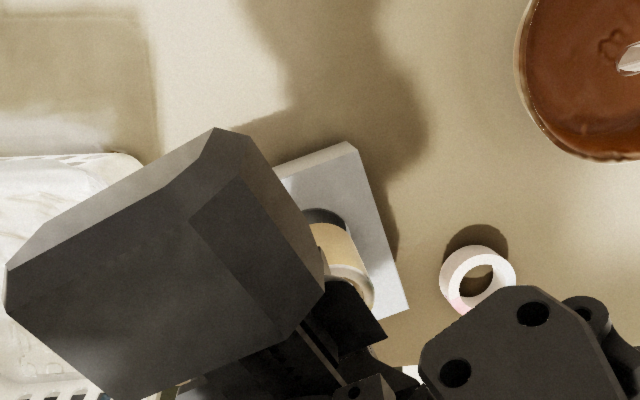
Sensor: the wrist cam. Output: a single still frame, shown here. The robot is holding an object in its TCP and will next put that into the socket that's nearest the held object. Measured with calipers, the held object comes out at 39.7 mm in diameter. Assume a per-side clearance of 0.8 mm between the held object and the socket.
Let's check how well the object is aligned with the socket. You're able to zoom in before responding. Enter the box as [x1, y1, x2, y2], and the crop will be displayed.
[260, 150, 390, 280]
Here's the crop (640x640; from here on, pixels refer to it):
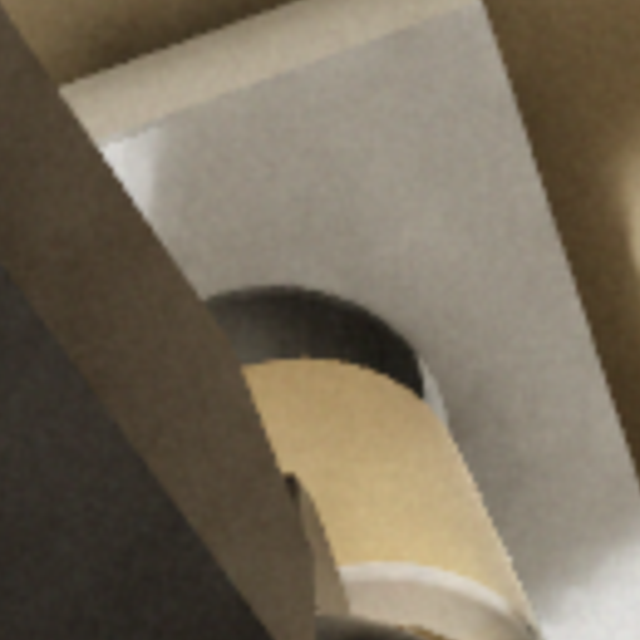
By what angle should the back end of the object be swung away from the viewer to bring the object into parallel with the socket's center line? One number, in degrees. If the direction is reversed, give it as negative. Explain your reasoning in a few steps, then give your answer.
If it were straight, the object would be seen about 23° from end-on
It's seen about 34° from end-on
Its back end leans 34 - 23 = 11° away from the viewer, so its leading end points toward the viewer
=> -11
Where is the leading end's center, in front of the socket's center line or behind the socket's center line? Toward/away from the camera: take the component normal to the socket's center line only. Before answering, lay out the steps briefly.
Leading end at (288, 520), socket at (270, 461)
Gap along the axis ≈ 11.1 mm
Pushed straight in, it lands at (278, 484)
Its miss has a component of 23.8 px away from the viewer
Scale that way ≈ 8.25 px/mm
Offset = 23.8 / 8.25 = 2.9 mm
=> Behind
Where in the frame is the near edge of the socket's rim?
(221, 293)
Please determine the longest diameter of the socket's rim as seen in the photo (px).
366 px
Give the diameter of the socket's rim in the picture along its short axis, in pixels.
340 px
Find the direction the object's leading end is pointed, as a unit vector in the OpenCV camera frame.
[-0.17, -0.42, 0.89]
